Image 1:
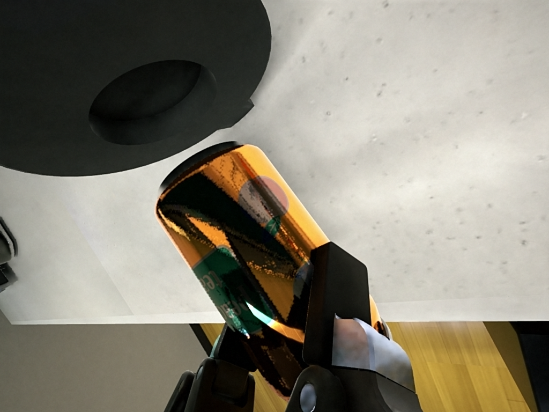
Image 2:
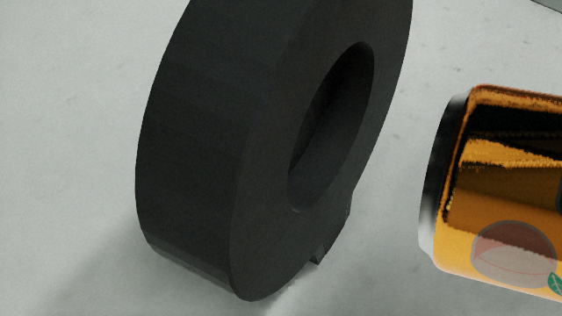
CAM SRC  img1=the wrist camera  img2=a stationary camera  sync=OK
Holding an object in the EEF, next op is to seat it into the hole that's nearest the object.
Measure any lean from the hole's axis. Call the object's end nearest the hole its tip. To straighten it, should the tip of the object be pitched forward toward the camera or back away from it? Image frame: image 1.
The tip should be pitched forward toward the camera.

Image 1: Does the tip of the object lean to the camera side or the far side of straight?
It leans to the far side, by 10°.

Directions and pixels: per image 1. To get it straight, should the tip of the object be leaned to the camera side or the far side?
Lean it 10° to the camera side.

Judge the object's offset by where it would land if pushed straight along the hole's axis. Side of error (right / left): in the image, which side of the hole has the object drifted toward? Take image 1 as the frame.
Right

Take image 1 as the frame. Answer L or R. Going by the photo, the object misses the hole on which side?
R
